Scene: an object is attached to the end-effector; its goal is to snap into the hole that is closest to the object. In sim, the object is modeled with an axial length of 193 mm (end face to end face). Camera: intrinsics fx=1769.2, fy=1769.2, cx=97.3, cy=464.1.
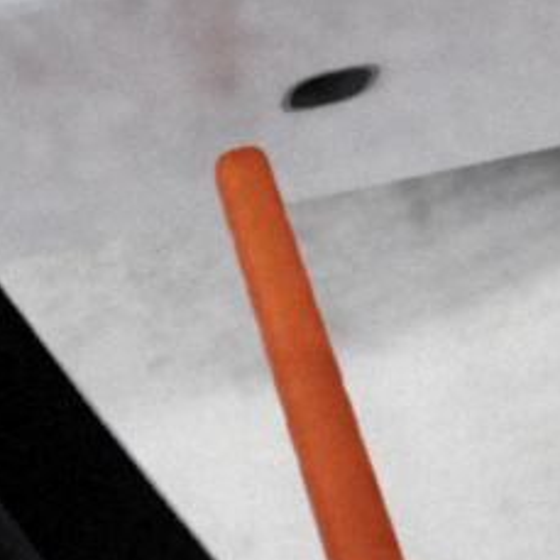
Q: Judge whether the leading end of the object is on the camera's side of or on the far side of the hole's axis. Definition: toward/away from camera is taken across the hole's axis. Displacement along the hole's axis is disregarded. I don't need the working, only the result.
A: Camera's side
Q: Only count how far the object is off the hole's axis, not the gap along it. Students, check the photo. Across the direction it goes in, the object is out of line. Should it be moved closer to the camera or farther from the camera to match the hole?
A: Farther
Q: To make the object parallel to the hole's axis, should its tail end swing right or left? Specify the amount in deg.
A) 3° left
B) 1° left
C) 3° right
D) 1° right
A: A
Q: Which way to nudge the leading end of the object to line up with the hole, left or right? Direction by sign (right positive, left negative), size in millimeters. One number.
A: 9.3
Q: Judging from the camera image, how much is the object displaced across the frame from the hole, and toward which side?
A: 9.3 mm toward the left
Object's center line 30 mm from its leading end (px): (338, 476)
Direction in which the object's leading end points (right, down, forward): [-0.25, -0.92, 0.29]
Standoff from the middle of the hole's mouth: 4.4 mm
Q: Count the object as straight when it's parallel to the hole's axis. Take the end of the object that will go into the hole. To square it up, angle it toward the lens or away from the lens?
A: Toward the lens
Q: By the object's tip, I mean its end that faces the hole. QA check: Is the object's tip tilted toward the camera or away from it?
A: The tip is tilted 7° away from the camera.
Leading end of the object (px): (236, 156)
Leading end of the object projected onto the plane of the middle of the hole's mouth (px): (224, 109)
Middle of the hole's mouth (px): (330, 88)
